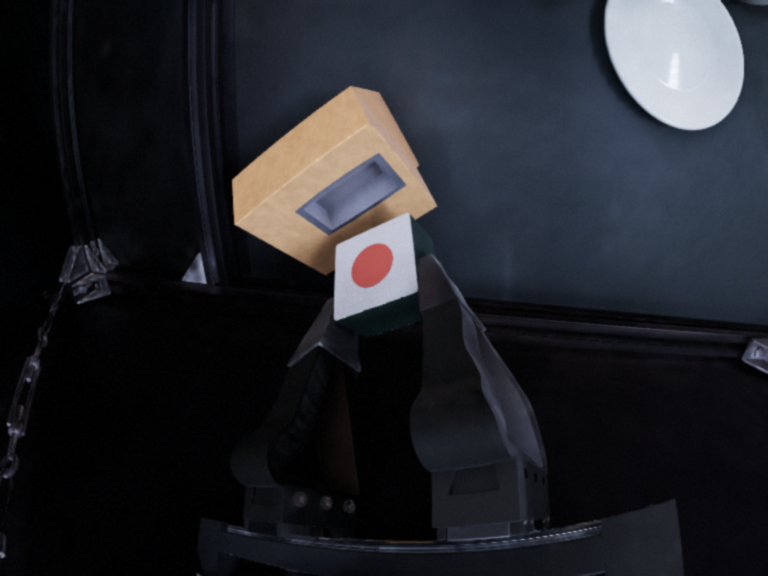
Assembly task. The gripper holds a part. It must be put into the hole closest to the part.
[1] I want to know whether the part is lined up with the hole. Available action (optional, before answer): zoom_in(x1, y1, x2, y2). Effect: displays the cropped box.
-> zoom_in(230, 90, 480, 340)
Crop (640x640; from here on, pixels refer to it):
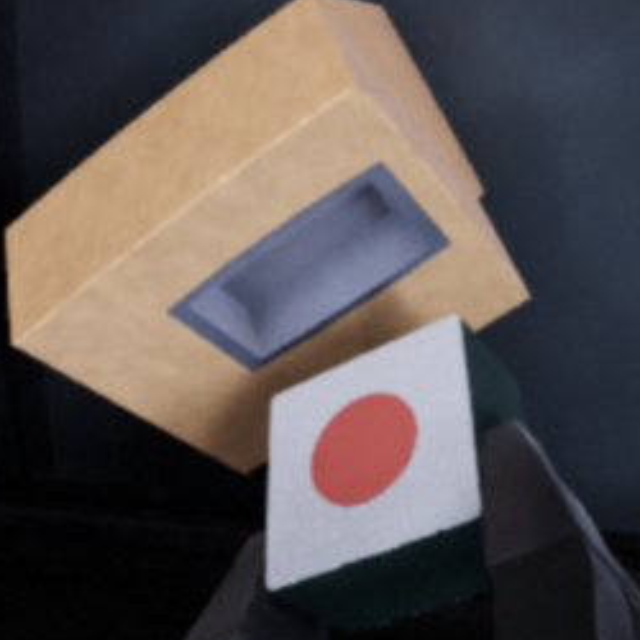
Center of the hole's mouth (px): (311, 275)
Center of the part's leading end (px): (394, 387)
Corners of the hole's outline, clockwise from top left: (185, 304), (367, 176), (433, 249), (263, 360)
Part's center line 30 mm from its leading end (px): (404, 547)
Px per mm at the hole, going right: 6.0
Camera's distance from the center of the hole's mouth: 16.2 cm
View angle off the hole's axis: 46°
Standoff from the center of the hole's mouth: 19.0 mm
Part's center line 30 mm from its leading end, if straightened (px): (453, 541)
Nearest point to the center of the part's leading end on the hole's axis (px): (340, 359)
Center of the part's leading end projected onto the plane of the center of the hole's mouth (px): (362, 305)
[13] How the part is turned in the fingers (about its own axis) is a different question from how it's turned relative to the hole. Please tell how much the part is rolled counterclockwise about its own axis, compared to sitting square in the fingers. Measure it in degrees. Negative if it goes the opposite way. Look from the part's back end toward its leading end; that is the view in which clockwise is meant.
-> 0
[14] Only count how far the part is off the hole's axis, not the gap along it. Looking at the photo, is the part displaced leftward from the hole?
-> No
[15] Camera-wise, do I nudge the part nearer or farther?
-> nearer
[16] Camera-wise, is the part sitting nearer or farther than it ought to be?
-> farther
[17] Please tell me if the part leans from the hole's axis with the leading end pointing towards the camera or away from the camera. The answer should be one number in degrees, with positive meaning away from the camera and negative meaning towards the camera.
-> 4
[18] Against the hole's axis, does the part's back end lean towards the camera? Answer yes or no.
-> Yes
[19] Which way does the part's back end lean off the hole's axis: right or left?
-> Left
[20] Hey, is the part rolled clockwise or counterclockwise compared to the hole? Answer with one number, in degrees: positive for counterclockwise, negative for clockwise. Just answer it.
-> 2
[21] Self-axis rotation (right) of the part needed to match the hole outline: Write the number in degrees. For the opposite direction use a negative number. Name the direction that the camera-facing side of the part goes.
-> 2
